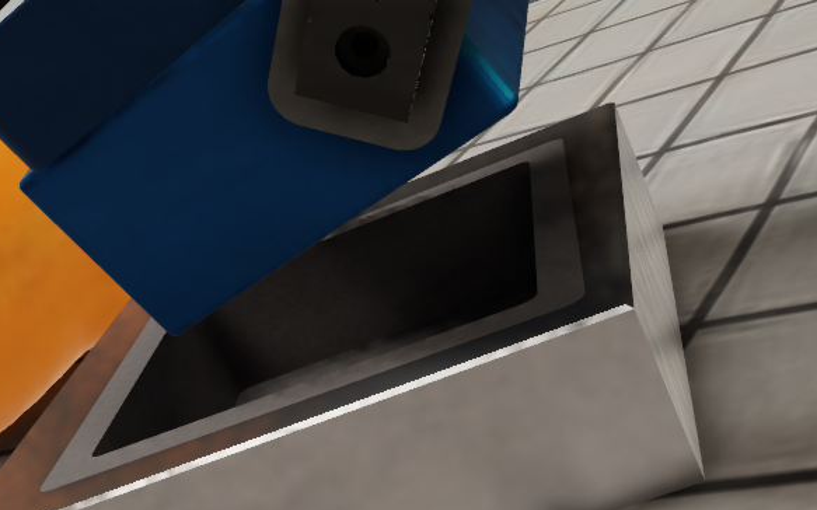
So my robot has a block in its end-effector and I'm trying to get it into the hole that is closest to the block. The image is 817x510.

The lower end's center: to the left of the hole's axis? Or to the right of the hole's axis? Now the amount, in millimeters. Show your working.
Lower end at (366,134), hole at (333,294)
Gap along the axis ≈ 21.0 mm
Pushed straight in, it lands at (420,251)
Its miss has a component of 97.0 px right
Scale that way ≈ 6.22 px/mm
Offset = 97.0 / 6.22 = 15.6 mm
Answer: right, 15.6 mm

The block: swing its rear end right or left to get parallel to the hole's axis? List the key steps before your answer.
Lower end at (366,134)
20 mm back along its center line: (280,37)
If it were straight, that would be at (311,15)
The difference has a component of 37.8 px left
At about 6.59 px/mm, that's 37.8 / 6.59 = 5.7 mm
Its rear end leans asin(5.7 / 20) = 17° that way, so its lower end points right
Answer: right

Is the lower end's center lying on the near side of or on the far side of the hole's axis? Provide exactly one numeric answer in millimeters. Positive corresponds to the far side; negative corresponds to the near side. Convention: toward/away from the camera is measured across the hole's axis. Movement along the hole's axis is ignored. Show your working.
Lower end at (366,134), hole at (333,294)
Gap along the axis ≈ 21.0 mm
Pushed straight in, it lands at (420,251)
Its miss has a component of 2.6 px to the far side
Scale that way ≈ 1.72 px/mm
Offset = 2.6 / 1.72 = 1.5 mm
Answer: 1.5

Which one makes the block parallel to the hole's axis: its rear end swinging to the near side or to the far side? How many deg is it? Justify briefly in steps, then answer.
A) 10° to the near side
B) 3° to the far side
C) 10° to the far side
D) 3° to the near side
If it were straight, the block would be seen about 79° from end-on
It's seen about 76° from end-on
Its rear end leans 79 - 76 = 3° to the near side, so its lower end points to the far side
Answer: B

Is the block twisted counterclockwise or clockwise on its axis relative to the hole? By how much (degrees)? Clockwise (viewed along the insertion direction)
clockwise, 8°
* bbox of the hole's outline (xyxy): [74, 153, 544, 468]
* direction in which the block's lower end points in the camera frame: [0.63, 0.68, 0.38]
